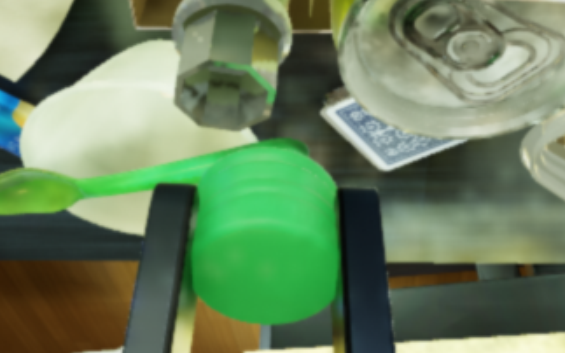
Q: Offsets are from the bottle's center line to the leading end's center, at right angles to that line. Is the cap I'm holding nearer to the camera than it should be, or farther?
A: It's farther than it should be.
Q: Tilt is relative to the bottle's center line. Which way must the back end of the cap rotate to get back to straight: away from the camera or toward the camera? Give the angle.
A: Away from the camera, 9°
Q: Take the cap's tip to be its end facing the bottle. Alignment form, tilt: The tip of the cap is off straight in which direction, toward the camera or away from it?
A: The tip is off straight by 9° away from the camera.
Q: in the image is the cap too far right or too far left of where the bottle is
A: too far right
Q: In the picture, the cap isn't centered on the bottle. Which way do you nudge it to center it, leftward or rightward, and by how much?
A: Leftward, 9.7 mm
